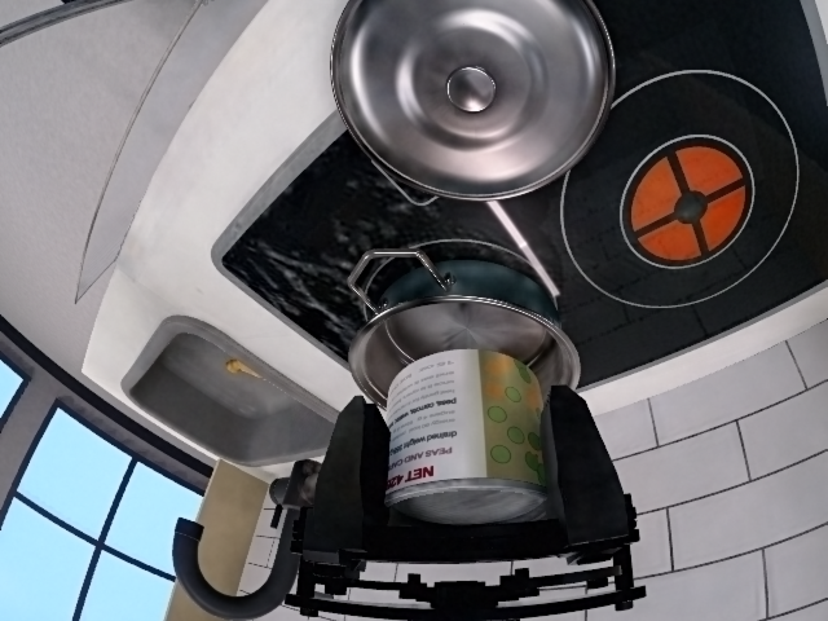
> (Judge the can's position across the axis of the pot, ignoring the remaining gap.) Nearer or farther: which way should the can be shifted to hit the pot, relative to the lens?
Nearer
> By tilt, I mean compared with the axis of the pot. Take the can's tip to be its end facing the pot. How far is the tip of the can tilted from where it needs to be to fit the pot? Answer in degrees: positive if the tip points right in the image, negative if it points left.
-5°
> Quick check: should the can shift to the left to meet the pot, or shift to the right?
It should shift to the left.
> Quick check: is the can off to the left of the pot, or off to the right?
It's off to the right.
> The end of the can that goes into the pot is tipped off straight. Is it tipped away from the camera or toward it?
away
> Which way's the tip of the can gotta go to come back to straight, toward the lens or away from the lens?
Toward
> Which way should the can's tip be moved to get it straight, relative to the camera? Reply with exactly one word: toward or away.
toward
